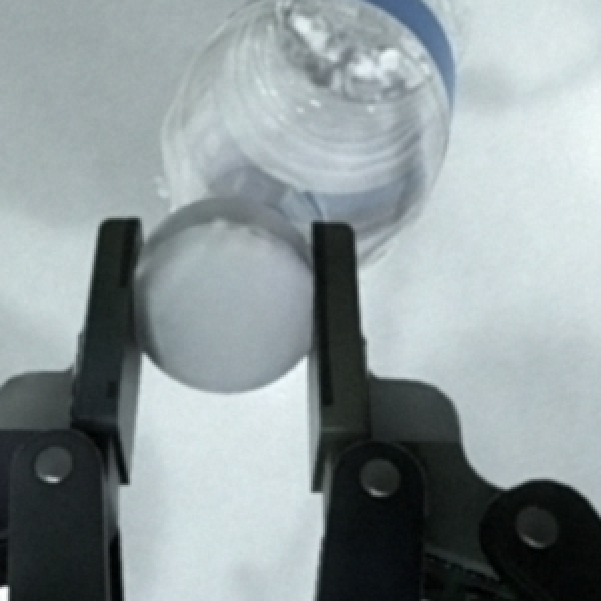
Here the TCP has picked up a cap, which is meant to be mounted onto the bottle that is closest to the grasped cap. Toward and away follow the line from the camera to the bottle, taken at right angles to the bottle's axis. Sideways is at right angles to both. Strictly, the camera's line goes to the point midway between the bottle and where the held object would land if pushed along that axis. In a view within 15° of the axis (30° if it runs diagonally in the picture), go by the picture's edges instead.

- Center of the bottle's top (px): (248, 250)
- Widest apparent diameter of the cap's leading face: 182 px
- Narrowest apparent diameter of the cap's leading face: 164 px
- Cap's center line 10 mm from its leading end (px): (224, 306)
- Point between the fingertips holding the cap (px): (226, 257)
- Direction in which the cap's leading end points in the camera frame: [0.09, -0.37, 0.92]
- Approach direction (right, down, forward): [0.30, -0.44, 0.85]
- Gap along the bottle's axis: 16 mm
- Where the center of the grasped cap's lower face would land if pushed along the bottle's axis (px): (248, 237)
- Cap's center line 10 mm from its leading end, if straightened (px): (210, 310)
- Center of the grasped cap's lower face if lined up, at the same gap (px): (227, 293)

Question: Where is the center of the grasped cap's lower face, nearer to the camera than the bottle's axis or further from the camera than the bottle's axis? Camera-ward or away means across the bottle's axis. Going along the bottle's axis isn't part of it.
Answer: Nearer

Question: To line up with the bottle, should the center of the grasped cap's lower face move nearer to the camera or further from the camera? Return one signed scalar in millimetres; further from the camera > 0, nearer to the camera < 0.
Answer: 2

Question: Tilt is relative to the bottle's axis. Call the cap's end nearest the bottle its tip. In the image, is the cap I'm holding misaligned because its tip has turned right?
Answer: No

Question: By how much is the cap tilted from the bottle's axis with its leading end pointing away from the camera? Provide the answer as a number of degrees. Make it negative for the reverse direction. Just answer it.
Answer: 9.4

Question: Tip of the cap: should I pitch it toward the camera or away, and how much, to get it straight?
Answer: Toward, 9.4°
